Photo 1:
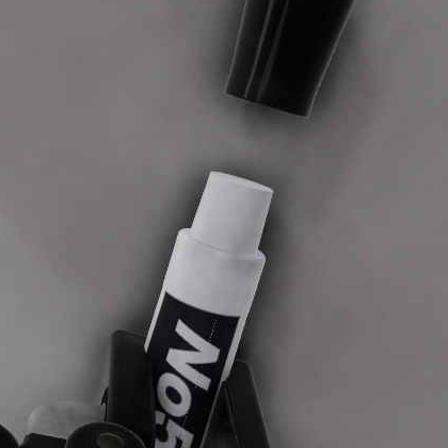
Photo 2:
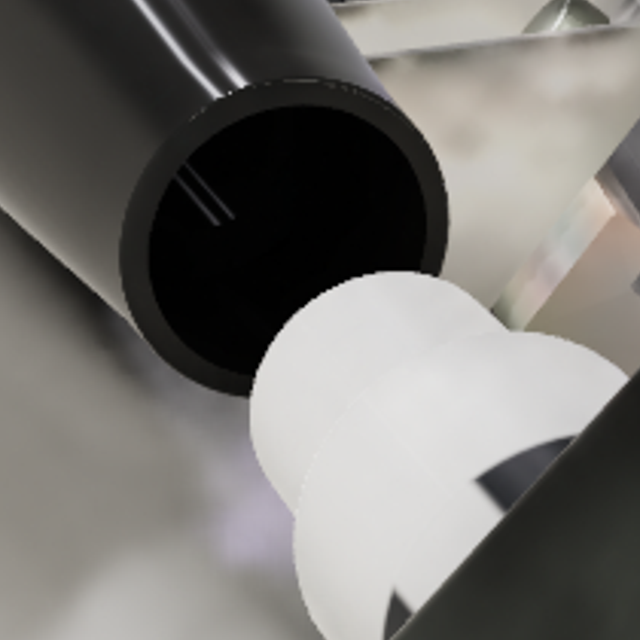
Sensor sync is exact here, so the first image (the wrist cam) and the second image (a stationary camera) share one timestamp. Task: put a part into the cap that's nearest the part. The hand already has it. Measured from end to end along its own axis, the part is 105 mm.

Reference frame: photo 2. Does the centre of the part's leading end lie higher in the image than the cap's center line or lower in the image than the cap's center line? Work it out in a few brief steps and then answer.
Leading end at (381, 400), cap at (288, 242)
Gap along the axis ≈ 14.5 mm
Pushed straight in, it lands at (273, 274)
Its miss has a component of 28.0 px toward the bottom of the picture
Scale that way ≈ 20.26 px/mm
Offset = 28.0 / 20.26 = 1.4 mm
So: Lower

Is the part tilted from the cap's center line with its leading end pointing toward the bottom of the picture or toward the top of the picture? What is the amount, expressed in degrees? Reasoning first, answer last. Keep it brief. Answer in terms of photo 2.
Leading end at (381, 400)
10 mm back along its center line: (462, 492)
If it were straight, that would be at (461, 493)
The difference has a component of 0.6 px toward the top of the picture
At about 21.17 px/mm, that's 0.6 / 21.17 = 0.0 mm
Its tail end leans asin(0.0 / 10) = 0° that way
So: 0°

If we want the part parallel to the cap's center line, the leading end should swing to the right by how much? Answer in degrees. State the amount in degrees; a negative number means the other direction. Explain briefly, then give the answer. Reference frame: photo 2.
Leading end at (381, 400)
10 mm back along its center line: (462, 492)
If it were straight, that would be at (461, 493)
The difference has a component of 1.7 px to the right
At about 22.71 px/mm, that's 1.7 / 22.71 = 0.1 mm
Its tail end leans asin(0.1 / 10) = 1° that way, so its leading end points to the left
So: 1
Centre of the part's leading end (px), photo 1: (241, 181)
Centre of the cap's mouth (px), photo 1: (265, 105)
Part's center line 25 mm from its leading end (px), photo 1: (202, 307)
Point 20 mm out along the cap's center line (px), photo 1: (232, 210)
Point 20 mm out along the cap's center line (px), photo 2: (441, 418)
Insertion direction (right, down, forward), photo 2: [-0.44, -0.47, 0.76]
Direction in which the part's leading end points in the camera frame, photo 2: [-0.45, -0.47, 0.76]
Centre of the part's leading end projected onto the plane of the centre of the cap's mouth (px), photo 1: (265, 105)
